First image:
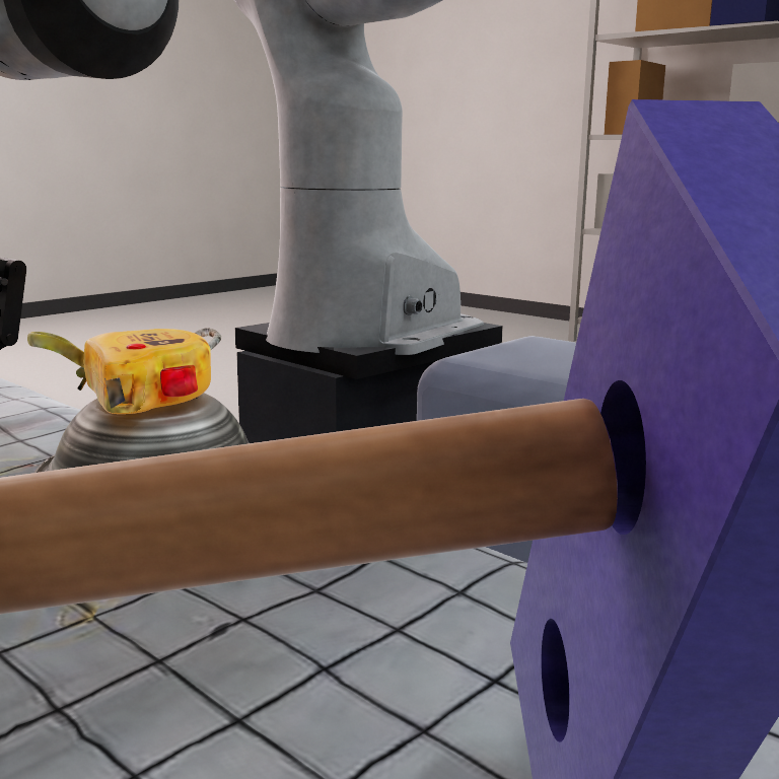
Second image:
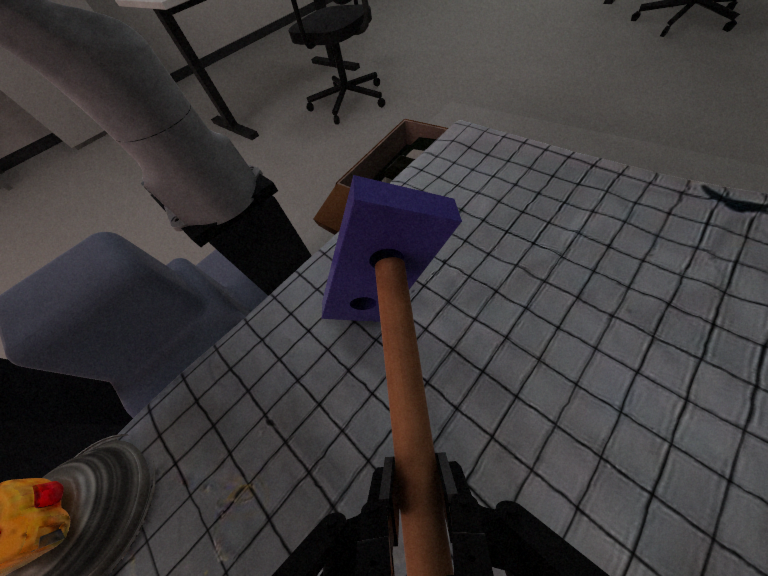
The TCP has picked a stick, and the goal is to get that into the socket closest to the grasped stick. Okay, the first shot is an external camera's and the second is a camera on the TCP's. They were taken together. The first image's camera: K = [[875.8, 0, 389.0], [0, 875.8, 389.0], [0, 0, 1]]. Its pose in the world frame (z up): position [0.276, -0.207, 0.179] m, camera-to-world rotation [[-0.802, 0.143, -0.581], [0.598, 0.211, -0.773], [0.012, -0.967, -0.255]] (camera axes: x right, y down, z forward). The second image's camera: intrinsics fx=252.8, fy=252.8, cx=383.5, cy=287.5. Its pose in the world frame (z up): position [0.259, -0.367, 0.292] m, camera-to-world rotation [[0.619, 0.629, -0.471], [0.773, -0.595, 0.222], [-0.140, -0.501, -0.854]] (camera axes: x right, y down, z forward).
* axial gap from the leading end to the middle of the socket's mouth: 4.3 mm
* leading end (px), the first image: (599, 462)
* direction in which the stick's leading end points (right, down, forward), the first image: [0.99, -0.13, 0.02]
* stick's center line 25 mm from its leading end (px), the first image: (465, 481)
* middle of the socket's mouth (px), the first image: (619, 457)
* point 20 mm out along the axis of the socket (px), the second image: (388, 280)
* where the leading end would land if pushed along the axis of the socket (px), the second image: (389, 260)
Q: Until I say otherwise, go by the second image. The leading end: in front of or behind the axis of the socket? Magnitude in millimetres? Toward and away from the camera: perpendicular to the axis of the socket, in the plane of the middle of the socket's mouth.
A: 0.3 mm behind
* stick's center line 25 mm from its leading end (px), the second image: (393, 292)
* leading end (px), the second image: (389, 264)
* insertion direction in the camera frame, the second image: [-0.09, -0.85, 0.51]
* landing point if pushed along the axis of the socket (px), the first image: (622, 462)
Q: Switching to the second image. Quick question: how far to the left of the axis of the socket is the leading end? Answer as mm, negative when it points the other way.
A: -2.0
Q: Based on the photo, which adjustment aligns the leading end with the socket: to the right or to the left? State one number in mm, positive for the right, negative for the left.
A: -2.0
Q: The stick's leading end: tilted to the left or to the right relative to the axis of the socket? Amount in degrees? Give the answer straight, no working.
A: 1 deg left
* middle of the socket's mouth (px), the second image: (386, 260)
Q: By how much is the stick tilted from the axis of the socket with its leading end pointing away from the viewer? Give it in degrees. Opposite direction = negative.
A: -8
